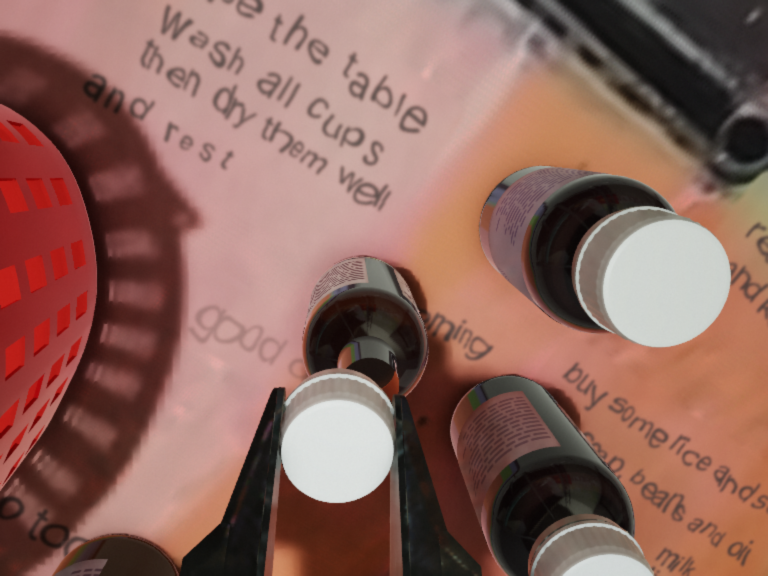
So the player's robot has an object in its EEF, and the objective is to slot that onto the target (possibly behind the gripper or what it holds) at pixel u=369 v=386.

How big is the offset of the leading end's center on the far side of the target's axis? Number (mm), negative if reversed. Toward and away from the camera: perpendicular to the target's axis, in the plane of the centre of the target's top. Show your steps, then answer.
Leading end at [337, 417], target at [369, 386]
Gap along the axis ≈ 25.2 mm
Pushed straight on, it lands at [338, 373]
Its miss has a component of 13.8 px nearer to the camera
Scale that way ≈ 3.96 px/mm
Offset = 13.8 / 3.96 = 3.5 mm
Final answer: -3.5
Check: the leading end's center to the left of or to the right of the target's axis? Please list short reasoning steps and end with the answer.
Leading end at [337, 417], target at [369, 386]
Gap along the axis ≈ 25.2 mm
Pushed straight on, it lands at [338, 373]
Its miss has a component of 29.9 px to the left
Scale that way ≈ 4.2 px/mm
Offset = 29.9 / 4.2 = 7.1 mm
Final answer: left
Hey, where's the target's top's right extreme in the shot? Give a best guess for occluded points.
[399, 384]
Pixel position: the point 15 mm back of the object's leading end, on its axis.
[337, 452]
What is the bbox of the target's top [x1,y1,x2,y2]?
[339, 357, 399, 414]
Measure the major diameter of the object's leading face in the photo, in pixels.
107 px
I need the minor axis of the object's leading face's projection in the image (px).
98 px
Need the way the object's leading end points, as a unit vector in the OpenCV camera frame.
[-0.06, -0.23, 0.97]
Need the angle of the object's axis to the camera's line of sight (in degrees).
24°
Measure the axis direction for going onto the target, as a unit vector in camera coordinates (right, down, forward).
[-0.06, -0.22, 0.97]
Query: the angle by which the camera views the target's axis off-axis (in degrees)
21°
